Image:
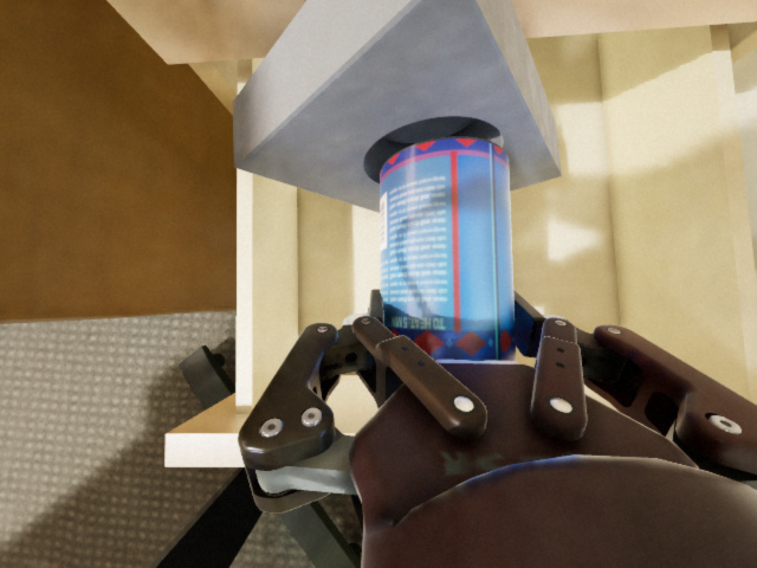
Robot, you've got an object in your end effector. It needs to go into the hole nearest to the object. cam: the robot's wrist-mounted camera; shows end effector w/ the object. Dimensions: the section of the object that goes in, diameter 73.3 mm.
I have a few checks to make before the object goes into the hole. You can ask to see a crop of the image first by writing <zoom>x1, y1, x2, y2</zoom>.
<zoom>280, 60, 660, 440</zoom>
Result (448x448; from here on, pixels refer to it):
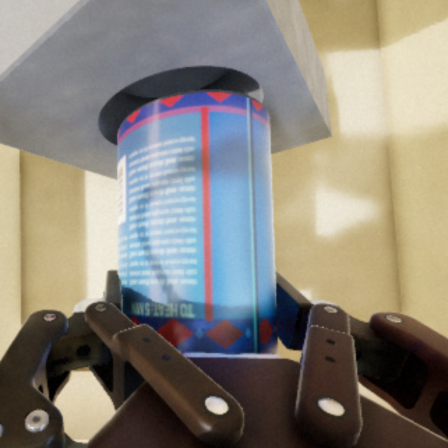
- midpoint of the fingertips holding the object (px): (186, 280)
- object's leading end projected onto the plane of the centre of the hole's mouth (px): (189, 127)
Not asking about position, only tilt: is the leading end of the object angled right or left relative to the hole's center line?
right
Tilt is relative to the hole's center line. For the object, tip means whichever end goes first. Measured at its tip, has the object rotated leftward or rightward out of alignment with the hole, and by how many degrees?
Rightward, 3°
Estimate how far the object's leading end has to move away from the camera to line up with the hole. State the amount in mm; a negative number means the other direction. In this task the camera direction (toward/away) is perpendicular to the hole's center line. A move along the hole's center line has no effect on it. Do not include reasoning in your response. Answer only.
-10.0
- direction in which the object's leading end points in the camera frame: [0.00, -1.00, 0.07]
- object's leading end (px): (189, 132)
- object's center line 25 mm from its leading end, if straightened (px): (193, 180)
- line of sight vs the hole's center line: 63 degrees
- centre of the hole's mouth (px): (176, 120)
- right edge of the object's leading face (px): (267, 123)
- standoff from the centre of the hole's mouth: 2.6 mm
